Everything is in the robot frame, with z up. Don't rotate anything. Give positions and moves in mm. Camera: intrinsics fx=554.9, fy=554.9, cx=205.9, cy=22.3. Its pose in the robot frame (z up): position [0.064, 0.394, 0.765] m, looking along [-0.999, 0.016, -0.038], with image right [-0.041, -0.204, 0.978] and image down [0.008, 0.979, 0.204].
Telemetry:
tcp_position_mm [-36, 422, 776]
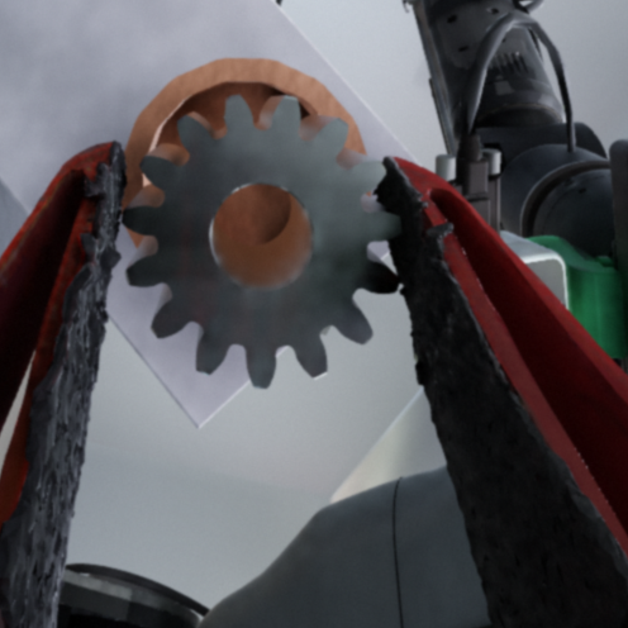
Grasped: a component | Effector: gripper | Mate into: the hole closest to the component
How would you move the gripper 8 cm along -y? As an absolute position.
[-36, 342, 776]
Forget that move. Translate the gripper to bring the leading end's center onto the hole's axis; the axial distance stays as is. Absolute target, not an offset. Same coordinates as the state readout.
[-36, 420, 775]
